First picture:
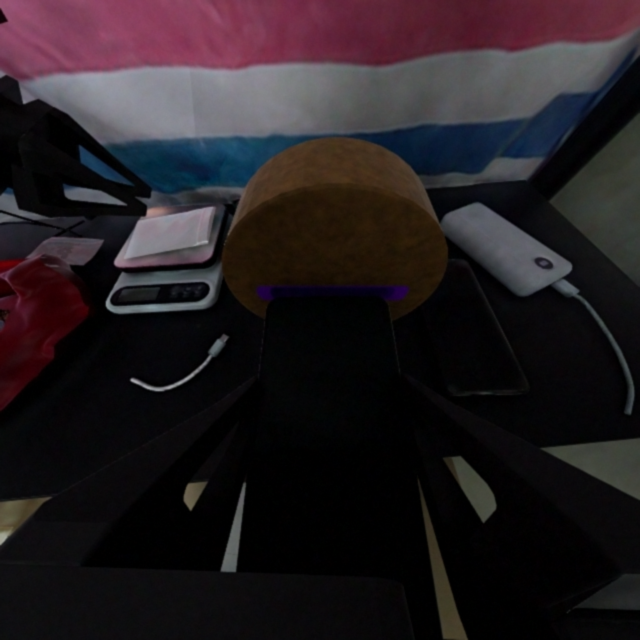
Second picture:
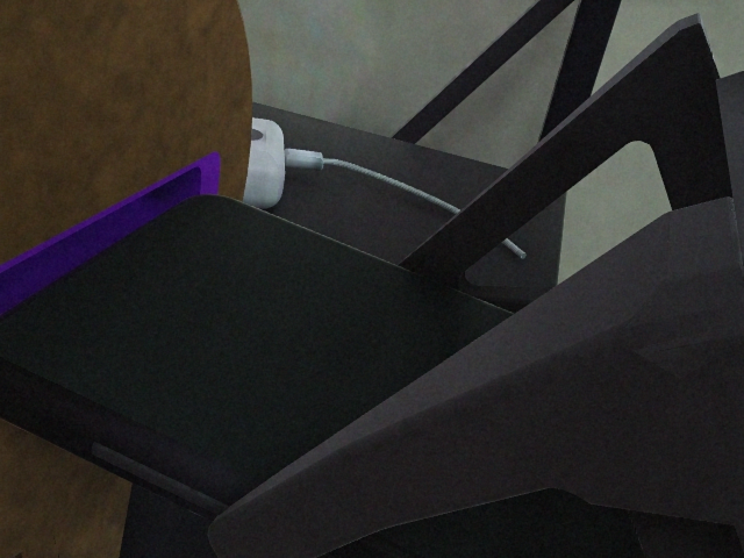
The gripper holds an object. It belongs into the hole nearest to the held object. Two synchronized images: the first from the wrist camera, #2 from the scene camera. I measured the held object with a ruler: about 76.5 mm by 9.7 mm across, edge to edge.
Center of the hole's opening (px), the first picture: [331, 293]
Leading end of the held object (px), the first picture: [326, 298]
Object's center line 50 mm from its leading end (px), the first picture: [328, 378]
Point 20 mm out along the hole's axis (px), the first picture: [331, 320]
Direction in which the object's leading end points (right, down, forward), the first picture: [-0.01, -0.92, 0.39]
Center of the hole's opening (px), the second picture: [92, 252]
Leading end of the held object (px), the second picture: [96, 266]
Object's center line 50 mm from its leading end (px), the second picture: [339, 372]
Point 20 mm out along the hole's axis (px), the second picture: [183, 286]
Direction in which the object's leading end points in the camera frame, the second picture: [-0.91, -0.38, 0.16]
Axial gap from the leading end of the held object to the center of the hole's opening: 3 mm
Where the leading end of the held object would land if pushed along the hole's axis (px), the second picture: [81, 261]
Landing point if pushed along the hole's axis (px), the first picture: [326, 294]
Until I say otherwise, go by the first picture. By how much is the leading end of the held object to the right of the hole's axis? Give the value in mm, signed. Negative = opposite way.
-3
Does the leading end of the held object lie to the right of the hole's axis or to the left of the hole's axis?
Left
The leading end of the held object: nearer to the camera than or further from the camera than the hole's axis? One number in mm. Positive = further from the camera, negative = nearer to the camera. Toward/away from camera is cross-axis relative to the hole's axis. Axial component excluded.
1
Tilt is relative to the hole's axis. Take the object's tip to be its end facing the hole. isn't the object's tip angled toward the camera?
yes
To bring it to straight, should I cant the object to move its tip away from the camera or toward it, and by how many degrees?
Tip away from the camera, 5°
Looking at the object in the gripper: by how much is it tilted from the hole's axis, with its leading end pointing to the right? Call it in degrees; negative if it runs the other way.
-1
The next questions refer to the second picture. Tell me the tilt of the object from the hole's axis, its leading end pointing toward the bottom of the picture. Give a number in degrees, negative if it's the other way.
-3
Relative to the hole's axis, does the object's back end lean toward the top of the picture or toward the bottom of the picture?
Down
